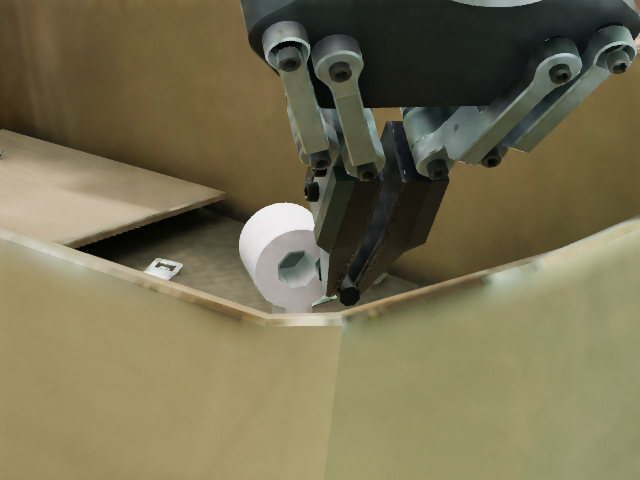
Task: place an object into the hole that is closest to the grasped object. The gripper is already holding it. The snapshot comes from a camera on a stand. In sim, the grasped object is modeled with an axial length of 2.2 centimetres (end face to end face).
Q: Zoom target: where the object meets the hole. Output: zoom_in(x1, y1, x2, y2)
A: zoom_in(240, 180, 420, 360)
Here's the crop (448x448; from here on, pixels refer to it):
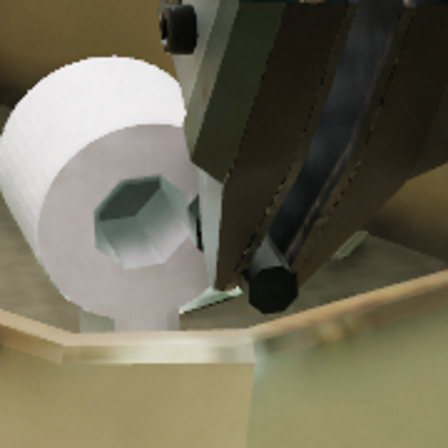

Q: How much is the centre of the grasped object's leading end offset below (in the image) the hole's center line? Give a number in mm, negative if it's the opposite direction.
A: -1.7

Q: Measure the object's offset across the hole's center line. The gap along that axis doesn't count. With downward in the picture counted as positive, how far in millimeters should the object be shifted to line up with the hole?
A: +1.7 mm

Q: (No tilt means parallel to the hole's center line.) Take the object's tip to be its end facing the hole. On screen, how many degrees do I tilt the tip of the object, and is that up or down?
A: 2°, up

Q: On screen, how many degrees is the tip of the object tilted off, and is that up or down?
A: 2°, down
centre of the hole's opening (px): (142, 222)
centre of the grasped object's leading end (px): (224, 215)
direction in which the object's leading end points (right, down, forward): [-0.24, -0.37, 0.90]
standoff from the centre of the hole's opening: 4.2 mm
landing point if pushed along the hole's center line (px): (214, 200)
